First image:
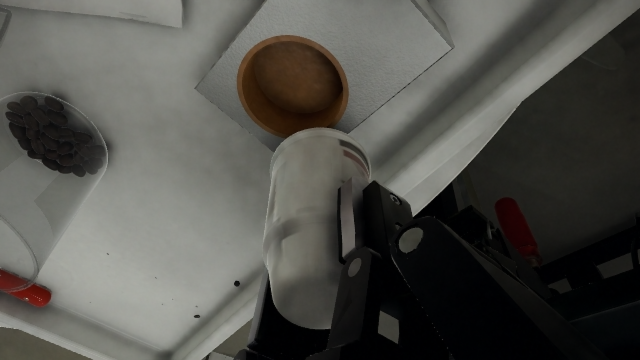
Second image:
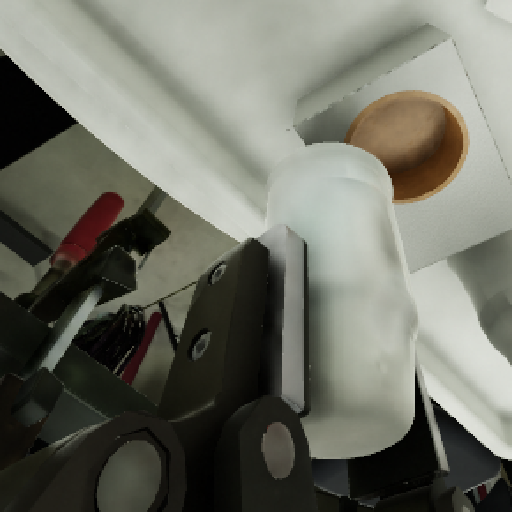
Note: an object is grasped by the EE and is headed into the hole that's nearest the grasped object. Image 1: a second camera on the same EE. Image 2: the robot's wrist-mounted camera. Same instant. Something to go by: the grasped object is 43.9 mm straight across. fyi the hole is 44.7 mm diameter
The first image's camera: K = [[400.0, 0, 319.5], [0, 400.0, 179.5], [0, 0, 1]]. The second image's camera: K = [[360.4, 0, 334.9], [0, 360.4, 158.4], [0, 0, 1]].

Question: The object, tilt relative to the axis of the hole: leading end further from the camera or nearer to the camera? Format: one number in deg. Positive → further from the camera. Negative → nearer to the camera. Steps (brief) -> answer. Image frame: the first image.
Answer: If it were straight, the object would be seen about 38° from end-on
It's seen about 34° from end-on
Its back end leans 38 - 34 = 4° nearer to the camera, so its leading end points further from the camera
So: 4
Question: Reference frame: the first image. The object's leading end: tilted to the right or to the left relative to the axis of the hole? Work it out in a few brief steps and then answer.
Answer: Leading end at (320, 170)
50 mm back along its center line: (320, 254)
If it were straight, that would be at (303, 258)
The difference has a component of 14.8 px to the right
At about 2.93 px/mm, that's 14.8 / 2.93 = 5.1 mm
Its back end leans asin(5.1 / 50) = 6° that way, so its leading end points to the left
So: Left
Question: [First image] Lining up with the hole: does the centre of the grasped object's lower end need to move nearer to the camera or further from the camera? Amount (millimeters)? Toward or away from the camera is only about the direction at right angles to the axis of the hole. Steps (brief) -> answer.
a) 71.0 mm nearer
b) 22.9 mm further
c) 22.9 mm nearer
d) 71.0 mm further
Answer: The first image: leading end at (320, 170), hole at (292, 92)
The second image: leading end at (329, 193), hole at (405, 151)
Let g be the gap along the axis, d the offset away from the first image's camera, and s the offset to the right in the first image
s ≈ 21.3 mm
In the first image it looks 26.6 mm out along the axis: 0.47 g + 0.87 d - 0.11 s = 26.6
In the second image it looks 2.2 mm out along the axis: 0.49 g - 0.74 d + 0.46 s = 2.2
Solving: g = 19.1 mm, d = 22.9 mm
So: c
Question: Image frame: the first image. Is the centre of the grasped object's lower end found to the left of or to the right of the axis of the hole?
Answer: Right
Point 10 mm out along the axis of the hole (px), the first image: (287, 102)
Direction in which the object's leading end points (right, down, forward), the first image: [0.00, -0.58, 0.81]
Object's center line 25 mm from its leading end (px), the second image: (332, 249)
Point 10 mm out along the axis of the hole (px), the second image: (411, 163)
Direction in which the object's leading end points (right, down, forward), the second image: [-0.05, -0.57, 0.82]
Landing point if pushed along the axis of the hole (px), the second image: (327, 167)
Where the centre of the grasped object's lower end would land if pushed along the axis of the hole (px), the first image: (325, 146)
